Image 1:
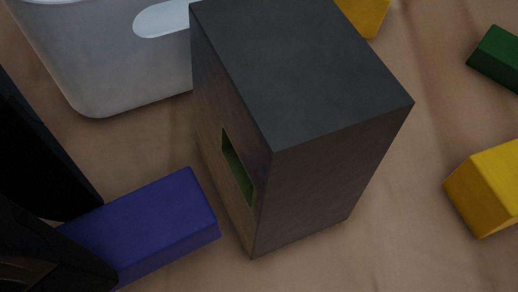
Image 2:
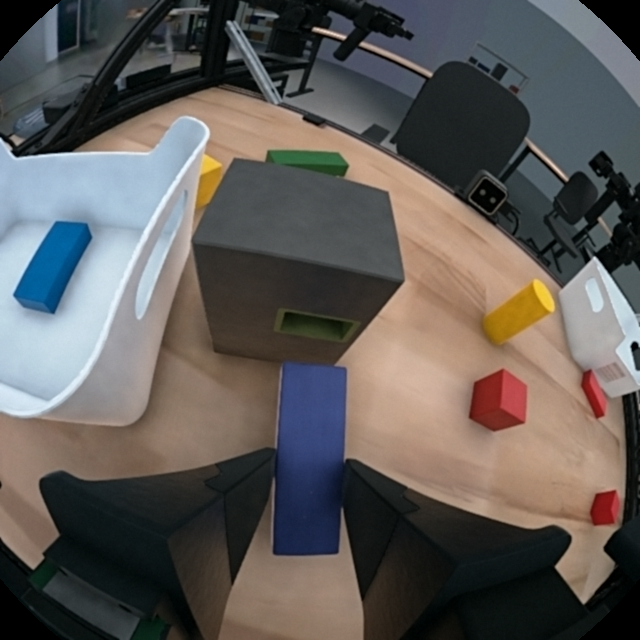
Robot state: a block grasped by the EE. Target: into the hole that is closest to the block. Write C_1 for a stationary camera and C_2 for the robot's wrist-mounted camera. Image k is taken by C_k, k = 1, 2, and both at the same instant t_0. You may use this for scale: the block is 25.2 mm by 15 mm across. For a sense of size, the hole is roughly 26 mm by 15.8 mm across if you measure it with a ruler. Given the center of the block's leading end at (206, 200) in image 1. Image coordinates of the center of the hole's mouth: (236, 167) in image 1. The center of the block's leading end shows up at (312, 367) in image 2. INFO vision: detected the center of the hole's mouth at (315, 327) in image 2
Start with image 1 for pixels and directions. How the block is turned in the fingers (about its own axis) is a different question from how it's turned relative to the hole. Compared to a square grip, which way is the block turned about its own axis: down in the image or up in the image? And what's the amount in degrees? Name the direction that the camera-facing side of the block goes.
9 deg down
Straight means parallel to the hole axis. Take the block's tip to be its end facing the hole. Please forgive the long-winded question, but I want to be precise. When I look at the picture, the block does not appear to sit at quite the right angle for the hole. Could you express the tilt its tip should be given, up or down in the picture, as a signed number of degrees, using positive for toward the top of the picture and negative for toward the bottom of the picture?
-6°
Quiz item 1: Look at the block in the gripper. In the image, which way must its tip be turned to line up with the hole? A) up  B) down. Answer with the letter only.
B
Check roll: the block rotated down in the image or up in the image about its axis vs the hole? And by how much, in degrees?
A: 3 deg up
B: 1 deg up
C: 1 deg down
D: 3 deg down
A
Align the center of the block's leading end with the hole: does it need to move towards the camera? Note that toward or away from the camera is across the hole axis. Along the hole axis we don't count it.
Yes
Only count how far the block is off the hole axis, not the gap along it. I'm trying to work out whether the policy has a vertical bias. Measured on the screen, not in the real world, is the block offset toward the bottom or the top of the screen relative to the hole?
Bottom
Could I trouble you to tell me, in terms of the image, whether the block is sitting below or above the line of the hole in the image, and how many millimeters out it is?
Below, 7.4 mm
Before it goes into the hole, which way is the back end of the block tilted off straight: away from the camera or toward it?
The back end is tilted 6° away from the camera.
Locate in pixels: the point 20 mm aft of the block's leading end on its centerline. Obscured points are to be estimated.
(154, 225)
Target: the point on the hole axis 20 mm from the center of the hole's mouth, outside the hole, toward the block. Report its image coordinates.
(181, 186)
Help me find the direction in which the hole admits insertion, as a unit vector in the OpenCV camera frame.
[0.90, -0.31, 0.30]
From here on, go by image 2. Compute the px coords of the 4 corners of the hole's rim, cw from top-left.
(285, 311), (354, 322), (341, 340), (279, 330)
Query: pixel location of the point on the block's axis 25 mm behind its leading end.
(309, 429)
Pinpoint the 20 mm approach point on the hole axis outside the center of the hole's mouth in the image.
(312, 376)
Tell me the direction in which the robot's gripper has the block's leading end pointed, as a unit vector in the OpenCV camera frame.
[0.05, -0.93, 0.37]
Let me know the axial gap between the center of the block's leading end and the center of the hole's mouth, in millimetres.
12.2
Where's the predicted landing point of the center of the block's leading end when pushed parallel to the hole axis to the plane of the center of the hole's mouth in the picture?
(314, 340)
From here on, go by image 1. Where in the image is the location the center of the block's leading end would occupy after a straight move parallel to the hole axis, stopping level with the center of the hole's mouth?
(237, 189)
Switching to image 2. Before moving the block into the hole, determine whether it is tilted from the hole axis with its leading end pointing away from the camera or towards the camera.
Towards
